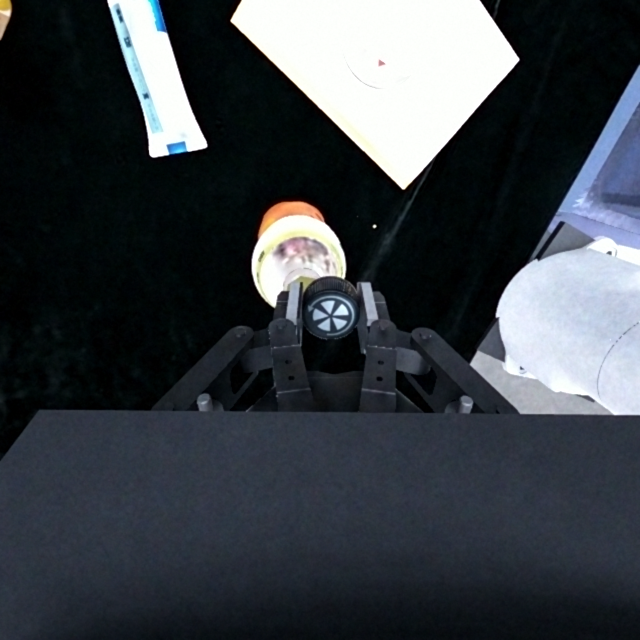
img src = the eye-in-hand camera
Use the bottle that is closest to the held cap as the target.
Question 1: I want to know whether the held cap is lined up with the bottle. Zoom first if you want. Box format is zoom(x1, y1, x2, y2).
zoom(240, 230, 370, 360)
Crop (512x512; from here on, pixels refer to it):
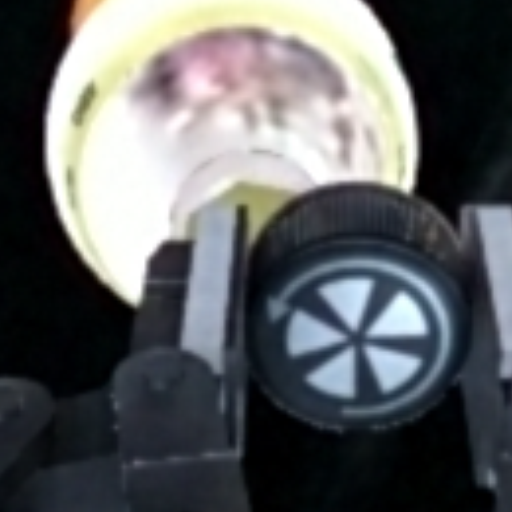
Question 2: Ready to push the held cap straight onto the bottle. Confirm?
Not yet. Swing the held cap's tail end 8 deg right and 8 deg toward the camera, pivoting on its leading end. Move the held cap 13.1 mm left and 4.7 mm toward the camera. Then guide it straight on.
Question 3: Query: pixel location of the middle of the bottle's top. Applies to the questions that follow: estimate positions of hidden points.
x=254, y=254
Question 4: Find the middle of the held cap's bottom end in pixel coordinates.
x=355, y=279
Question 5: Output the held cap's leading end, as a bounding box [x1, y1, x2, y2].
[245, 179, 466, 372]
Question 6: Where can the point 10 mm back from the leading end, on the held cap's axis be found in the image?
x=356, y=315
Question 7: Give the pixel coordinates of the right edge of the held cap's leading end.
x=464, y=257
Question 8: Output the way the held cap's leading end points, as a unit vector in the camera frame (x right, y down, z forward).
[0.01, -0.54, 0.84]
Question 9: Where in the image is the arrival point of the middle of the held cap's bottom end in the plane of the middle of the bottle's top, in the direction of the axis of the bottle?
x=347, y=259
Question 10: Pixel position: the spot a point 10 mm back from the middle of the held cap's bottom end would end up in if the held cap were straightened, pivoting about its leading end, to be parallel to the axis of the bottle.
x=364, y=304
